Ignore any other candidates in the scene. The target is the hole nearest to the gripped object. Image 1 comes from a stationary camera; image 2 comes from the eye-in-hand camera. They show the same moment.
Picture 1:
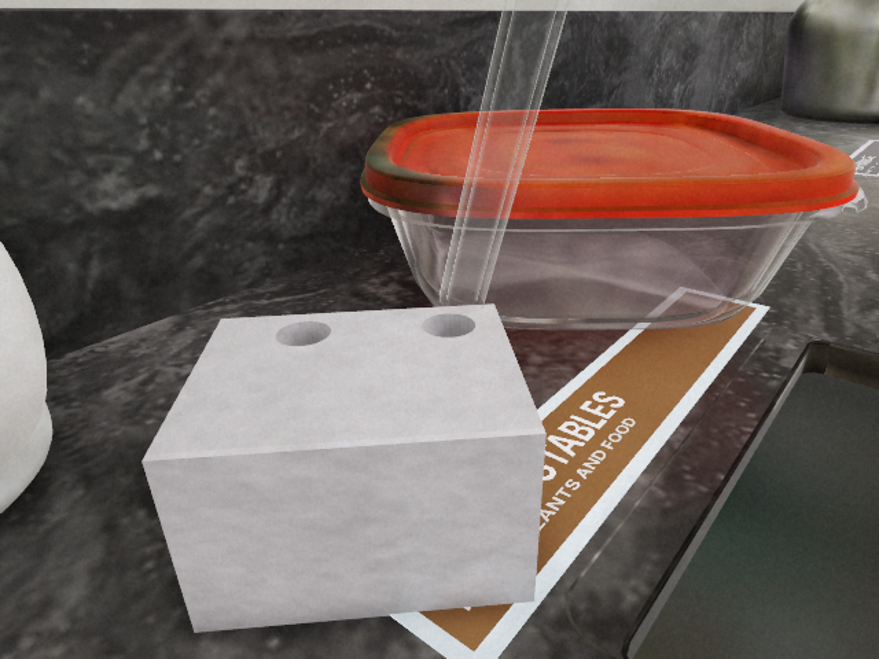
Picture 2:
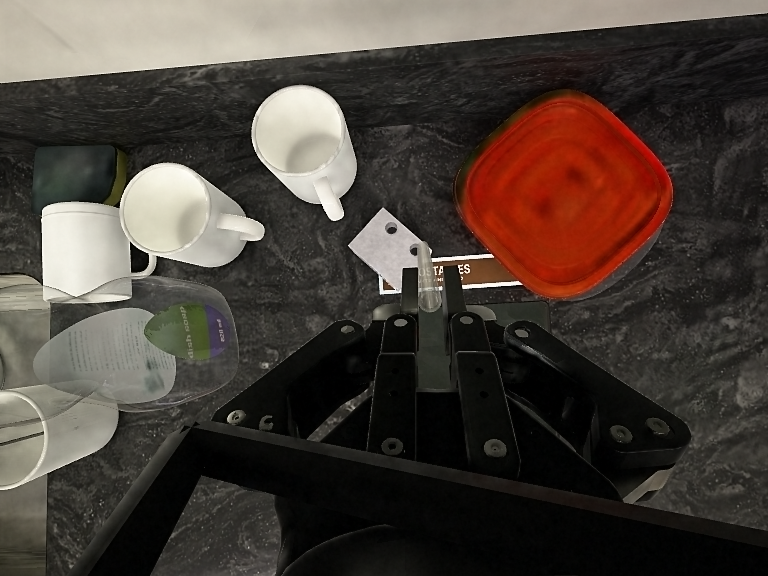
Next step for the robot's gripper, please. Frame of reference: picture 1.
Tilt the gripped object's tail end 12° left and 12° away from the camera, pivoting on its bottom. Move the gripped object 3 mm left and 6 mm towards the camera. Then push it straight in.
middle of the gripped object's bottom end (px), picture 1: (461,300)
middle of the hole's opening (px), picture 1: (448,325)
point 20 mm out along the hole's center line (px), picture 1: (447,232)
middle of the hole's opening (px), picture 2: (415,249)
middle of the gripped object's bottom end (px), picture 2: (422,246)
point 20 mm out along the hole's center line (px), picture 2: (415,245)
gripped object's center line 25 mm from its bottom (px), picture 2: (423,249)
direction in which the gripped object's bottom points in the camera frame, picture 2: [0.08, -0.20, 0.98]
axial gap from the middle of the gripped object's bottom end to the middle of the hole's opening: 3 mm
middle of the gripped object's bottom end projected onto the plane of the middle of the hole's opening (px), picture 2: (422,247)
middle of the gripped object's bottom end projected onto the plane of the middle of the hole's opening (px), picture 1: (461,312)
